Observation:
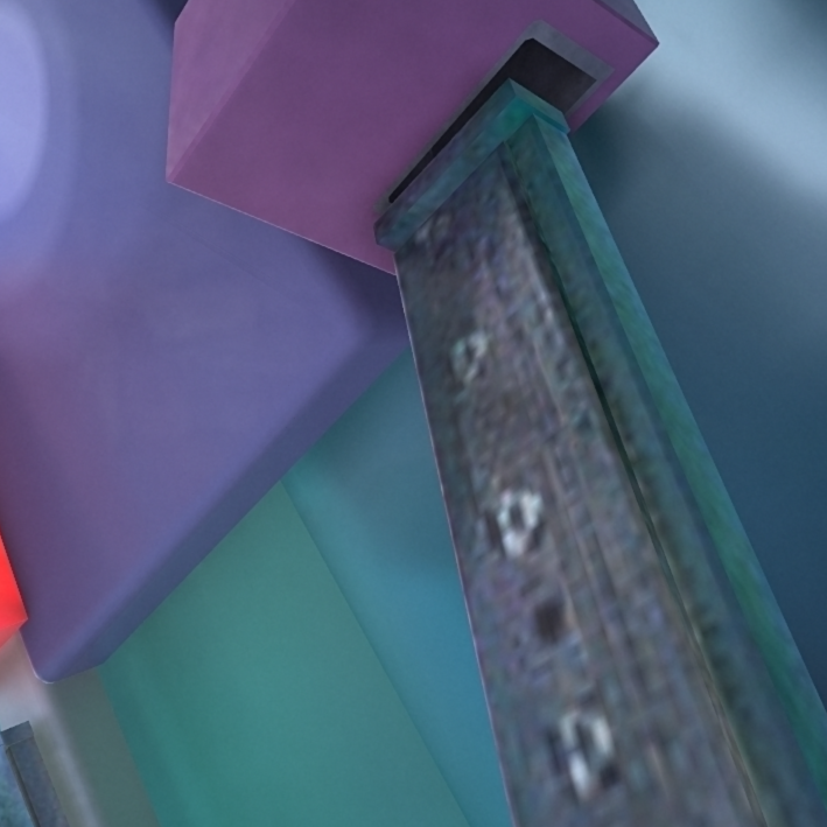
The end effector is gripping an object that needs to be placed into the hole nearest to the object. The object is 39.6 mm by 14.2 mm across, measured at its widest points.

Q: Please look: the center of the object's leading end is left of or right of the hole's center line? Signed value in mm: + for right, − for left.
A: -5.9
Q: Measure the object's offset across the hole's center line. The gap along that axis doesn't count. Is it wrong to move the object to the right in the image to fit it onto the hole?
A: No
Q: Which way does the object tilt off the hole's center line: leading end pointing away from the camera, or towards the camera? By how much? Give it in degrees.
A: Towards, 0.5°
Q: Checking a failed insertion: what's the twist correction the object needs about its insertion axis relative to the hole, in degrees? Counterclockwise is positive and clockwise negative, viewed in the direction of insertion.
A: 1.7°
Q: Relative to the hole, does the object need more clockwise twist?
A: No.
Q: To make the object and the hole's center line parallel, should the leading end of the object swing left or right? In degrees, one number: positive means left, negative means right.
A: -0.9
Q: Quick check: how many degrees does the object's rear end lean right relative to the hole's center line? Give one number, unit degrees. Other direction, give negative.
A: 0.9
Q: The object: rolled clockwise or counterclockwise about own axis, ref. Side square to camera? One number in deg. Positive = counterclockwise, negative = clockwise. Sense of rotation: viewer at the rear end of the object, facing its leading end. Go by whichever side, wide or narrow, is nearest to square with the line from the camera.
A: 35.9
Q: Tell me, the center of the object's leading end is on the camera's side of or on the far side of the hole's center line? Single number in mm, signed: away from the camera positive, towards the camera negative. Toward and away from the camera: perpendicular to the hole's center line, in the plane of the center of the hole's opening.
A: 3.0
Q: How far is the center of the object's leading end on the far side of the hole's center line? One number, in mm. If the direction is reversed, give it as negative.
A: 3.0
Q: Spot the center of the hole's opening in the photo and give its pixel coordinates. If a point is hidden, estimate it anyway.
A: x=487, y=142
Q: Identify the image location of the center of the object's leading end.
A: x=462, y=169
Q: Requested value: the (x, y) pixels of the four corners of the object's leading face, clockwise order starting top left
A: x=505, y=75, x=561, y=112, x=426, y=249, x=369, y=223
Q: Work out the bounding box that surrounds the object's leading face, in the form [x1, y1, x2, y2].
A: [369, 75, 561, 249]
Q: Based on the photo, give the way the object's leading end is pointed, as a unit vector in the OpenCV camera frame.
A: [-0.19, -0.73, 0.66]
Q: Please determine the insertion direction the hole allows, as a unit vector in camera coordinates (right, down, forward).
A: [-0.17, -0.73, 0.67]
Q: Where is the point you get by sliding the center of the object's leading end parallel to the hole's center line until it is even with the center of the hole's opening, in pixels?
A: x=461, y=163
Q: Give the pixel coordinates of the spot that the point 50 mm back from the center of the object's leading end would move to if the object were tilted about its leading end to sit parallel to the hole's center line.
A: x=523, y=381
